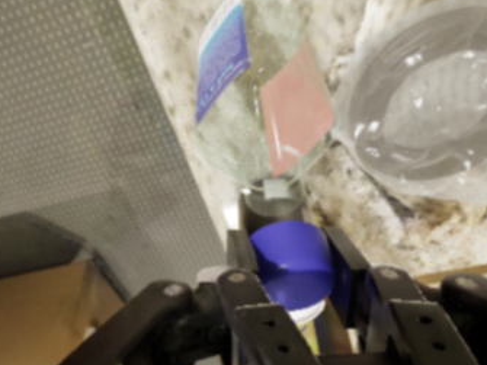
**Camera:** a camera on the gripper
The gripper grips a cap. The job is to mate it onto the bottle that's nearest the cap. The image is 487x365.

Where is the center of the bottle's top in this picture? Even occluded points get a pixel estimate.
(275, 195)
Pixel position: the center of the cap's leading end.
(284, 248)
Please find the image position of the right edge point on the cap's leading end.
(327, 241)
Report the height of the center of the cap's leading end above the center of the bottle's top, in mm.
32.3 mm
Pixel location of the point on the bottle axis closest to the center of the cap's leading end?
(283, 252)
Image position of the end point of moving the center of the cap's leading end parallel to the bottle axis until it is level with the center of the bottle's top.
(275, 191)
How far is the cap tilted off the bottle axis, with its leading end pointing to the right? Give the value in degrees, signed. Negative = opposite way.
-1
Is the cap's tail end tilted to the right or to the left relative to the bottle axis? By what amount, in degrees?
Right, 1 degree
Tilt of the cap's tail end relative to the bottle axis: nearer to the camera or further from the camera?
Further
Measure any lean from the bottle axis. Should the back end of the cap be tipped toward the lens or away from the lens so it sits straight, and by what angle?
Toward the lens, 3°
